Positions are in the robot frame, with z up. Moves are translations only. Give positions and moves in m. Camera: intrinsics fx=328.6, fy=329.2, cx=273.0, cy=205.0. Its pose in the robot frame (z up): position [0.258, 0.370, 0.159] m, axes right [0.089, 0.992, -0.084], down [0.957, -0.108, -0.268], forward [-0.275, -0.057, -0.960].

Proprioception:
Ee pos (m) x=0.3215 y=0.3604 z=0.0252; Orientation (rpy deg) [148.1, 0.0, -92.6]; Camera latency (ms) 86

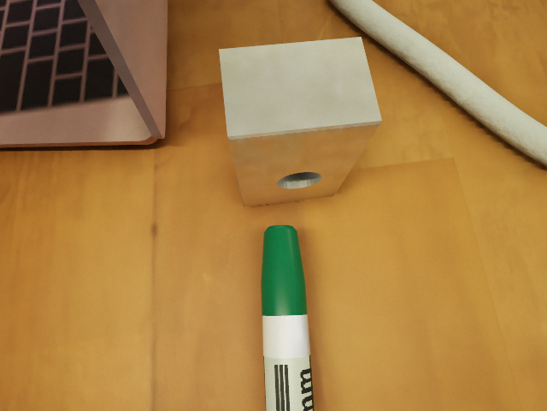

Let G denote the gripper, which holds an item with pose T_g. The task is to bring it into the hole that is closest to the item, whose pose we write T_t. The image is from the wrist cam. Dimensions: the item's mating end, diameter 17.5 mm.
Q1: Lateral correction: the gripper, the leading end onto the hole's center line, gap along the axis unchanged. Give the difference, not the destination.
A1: x=-0.0004 y=0.0105 z=0.0042
